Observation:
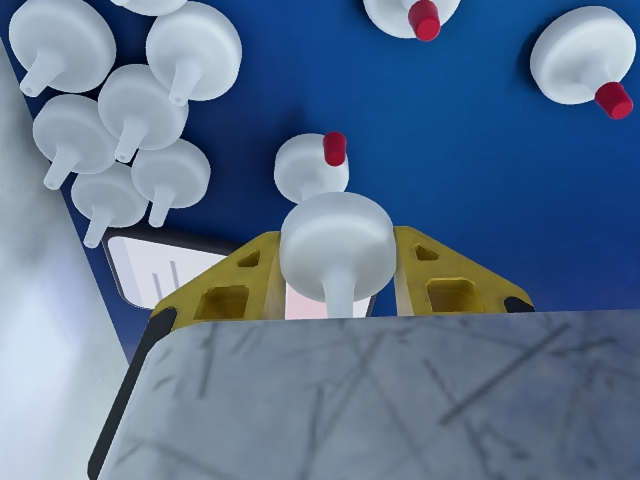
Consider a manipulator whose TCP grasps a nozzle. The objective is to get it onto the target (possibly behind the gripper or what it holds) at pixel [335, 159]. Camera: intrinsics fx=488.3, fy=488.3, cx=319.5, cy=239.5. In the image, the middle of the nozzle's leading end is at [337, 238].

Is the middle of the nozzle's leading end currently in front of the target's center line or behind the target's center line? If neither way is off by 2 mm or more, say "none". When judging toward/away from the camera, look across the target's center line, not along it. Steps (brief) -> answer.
Leading end at [337, 238], target at [335, 159]
Gap along the axis ≈ 37.9 mm
Pushed straight on, it lands at [334, 156]
Its miss has a component of 3.6 px toward the viewer
Scale that way ≈ 2.38 px/mm
Offset = 3.6 / 2.38 = 1.5 mm
Answer: none

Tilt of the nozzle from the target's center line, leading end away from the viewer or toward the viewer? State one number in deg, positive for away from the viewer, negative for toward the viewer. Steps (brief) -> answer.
If it were straight, the nozzle would be seen about 47° from end-on
It's seen about 39° from end-on
Its back end leans 47 - 39 = 8° toward the viewer, so its leading end points away from the viewer
Answer: 8

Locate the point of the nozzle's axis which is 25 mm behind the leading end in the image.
[339, 303]

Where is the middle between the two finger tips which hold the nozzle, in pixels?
[337, 237]

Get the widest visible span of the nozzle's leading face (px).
114 px

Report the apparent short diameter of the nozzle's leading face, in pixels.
88 px

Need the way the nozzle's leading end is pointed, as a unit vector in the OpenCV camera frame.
[0.00, -0.63, 0.77]

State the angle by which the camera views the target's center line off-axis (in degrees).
38°
